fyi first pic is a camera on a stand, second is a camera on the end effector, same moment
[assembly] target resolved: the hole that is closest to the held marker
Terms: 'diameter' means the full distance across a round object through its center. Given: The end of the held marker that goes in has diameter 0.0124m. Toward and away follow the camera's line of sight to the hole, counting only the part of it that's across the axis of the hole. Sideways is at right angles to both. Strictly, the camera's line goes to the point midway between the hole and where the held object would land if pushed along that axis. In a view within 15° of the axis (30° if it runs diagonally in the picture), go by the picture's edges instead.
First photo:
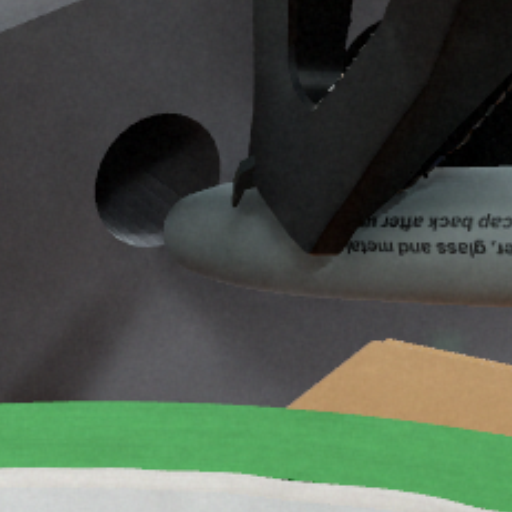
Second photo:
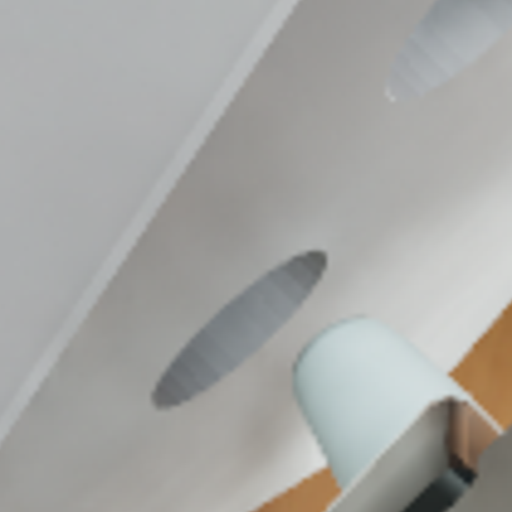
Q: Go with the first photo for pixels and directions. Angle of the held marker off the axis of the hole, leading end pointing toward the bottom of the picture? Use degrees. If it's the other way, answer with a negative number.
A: 16.7

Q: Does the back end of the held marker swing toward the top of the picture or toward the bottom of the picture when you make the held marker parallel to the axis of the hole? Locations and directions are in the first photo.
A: Down

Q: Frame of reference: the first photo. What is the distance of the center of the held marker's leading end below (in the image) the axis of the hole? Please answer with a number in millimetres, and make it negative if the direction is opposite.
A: 2.5

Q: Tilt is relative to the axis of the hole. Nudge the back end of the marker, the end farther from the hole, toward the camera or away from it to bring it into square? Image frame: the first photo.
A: Away from it

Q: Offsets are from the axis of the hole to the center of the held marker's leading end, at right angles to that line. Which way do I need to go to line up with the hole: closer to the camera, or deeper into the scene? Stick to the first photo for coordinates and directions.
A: Closer to the camera.

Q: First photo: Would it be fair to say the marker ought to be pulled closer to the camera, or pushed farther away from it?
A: pulled
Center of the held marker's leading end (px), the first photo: (189,233)
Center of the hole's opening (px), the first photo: (158,180)
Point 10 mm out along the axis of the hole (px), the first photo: (202,212)
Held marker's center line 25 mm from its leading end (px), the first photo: (313,234)
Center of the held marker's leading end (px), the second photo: (331,347)
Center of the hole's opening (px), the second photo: (241,330)
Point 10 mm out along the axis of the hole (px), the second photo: (347,442)
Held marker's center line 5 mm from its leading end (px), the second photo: (372,400)
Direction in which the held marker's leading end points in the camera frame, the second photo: [-0.59, -0.74, 0.33]
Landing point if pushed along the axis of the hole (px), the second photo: (290,303)
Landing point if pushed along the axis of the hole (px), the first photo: (171,220)
